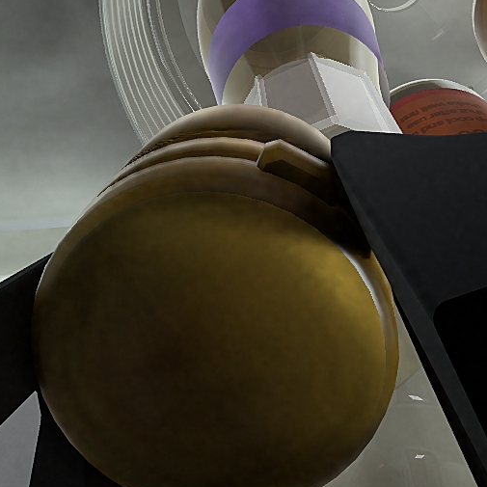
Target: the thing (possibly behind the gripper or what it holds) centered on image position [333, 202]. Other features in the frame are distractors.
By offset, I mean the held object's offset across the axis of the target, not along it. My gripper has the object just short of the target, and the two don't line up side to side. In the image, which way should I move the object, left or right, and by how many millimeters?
Right, 13.6 mm
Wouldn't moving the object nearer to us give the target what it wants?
No
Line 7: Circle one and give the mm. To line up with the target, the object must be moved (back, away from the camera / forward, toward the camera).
Back, away from the camera, 4.5 mm
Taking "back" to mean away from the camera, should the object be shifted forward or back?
back
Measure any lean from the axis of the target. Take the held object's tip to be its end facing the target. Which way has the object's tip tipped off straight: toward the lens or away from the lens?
Away from the lens, by 12°.
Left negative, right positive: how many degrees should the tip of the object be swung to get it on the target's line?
-4°
